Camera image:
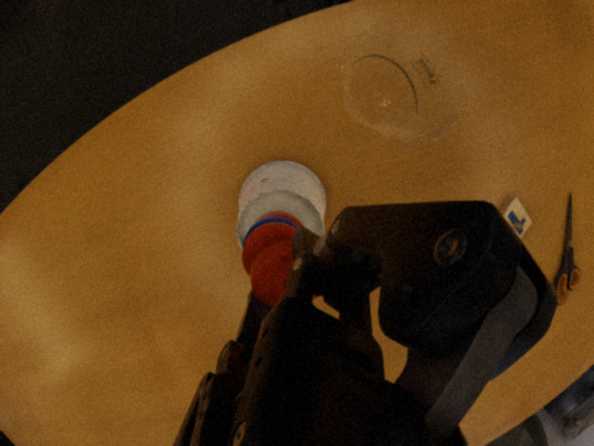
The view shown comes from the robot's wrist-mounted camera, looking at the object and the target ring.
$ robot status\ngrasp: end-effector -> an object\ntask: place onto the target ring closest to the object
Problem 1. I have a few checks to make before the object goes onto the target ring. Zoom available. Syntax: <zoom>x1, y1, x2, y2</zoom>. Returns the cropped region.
<zoom>230, 180, 380, 330</zoom>
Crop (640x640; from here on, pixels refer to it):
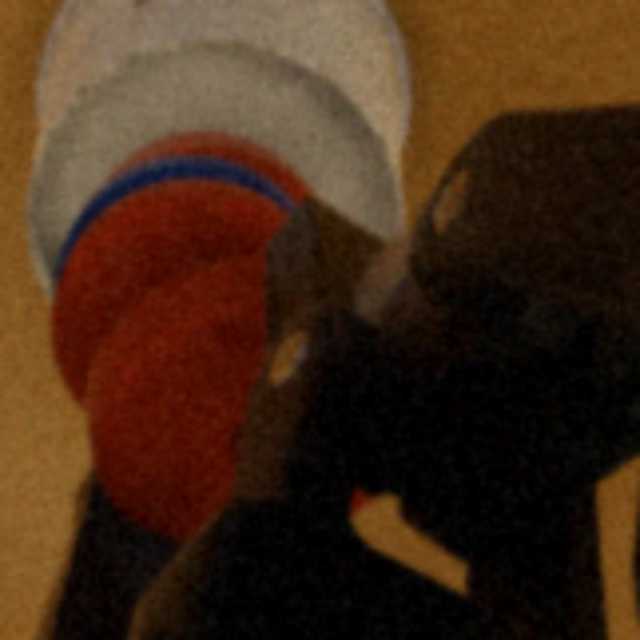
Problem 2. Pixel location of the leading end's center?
[245, 386]
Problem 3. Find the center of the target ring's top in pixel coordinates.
[194, 337]
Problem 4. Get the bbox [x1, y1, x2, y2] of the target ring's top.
[52, 198, 340, 464]
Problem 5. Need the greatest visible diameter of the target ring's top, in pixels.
290
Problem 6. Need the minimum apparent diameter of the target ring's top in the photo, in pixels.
264
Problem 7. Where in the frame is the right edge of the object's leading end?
[398, 372]
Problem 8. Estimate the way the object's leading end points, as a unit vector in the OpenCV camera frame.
[-0.23, -0.48, 0.85]
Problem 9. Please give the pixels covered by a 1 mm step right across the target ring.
7.9
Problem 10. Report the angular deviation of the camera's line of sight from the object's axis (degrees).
39.8
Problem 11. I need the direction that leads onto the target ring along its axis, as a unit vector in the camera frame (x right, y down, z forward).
[-0.03, -0.25, 0.97]
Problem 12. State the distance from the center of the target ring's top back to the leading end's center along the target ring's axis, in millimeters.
15.4
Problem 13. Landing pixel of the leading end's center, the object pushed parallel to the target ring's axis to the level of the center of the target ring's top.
[245, 338]
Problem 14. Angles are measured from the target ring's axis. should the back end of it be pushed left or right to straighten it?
left
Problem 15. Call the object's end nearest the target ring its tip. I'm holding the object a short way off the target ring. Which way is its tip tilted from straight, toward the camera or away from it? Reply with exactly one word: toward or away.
toward
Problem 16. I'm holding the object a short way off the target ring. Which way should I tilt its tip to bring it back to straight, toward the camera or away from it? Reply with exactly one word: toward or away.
away
